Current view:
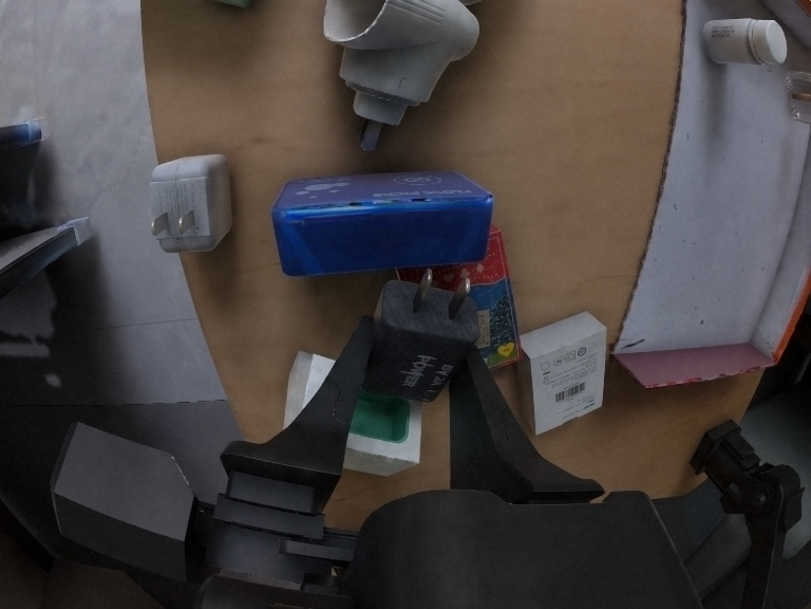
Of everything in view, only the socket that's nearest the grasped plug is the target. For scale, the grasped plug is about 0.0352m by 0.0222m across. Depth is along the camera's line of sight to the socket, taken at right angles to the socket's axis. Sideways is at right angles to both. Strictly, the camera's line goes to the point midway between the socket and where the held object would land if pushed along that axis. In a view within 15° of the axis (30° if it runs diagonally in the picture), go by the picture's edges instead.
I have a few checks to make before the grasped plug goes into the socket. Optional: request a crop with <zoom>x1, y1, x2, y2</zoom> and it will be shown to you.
<zoom>260, 240, 590, 570</zoom>
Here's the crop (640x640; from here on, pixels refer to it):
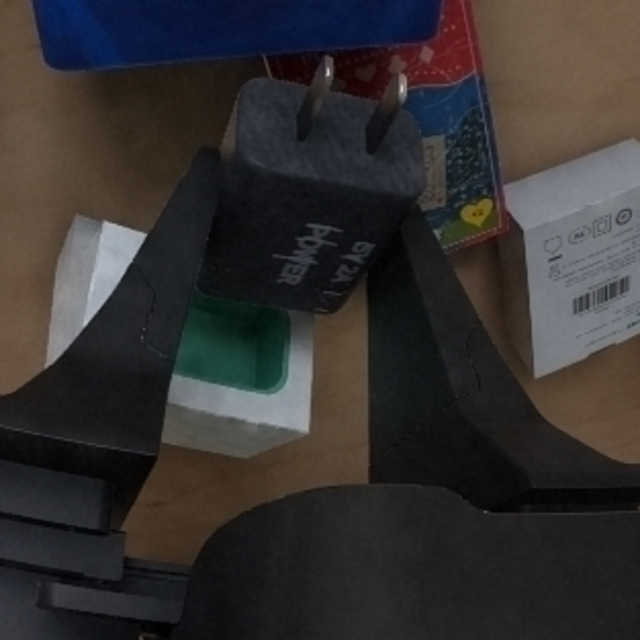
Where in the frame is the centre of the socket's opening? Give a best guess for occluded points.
(215, 332)
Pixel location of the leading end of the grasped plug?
(268, 265)
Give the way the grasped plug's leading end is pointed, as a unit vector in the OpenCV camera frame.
[-0.27, 0.65, 0.71]
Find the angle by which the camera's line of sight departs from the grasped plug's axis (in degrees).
34.6°
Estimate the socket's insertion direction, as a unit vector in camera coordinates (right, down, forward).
[-0.45, 0.52, 0.72]
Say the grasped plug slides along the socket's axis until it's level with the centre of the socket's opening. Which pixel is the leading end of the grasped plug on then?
(225, 301)
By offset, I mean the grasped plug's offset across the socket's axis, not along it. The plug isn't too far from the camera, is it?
Yes, it is.
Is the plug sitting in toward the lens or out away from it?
out
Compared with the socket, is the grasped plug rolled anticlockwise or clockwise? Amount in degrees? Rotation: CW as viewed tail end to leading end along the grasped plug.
Anticlockwise, 0.6°
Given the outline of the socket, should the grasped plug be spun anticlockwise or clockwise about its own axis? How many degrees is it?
Clockwise, 0.6°
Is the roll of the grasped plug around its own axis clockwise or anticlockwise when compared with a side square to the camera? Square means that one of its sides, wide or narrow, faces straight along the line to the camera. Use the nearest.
Anticlockwise
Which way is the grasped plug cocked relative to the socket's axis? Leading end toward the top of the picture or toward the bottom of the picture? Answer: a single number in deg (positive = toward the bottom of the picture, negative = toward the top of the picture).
+12.4
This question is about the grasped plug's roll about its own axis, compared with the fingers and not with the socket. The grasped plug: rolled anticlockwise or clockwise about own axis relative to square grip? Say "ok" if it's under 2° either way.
ok
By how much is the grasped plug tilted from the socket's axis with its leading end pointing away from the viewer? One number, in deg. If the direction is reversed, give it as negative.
+3.2
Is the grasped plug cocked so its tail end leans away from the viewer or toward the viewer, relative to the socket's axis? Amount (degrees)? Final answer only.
Toward, 3.2°
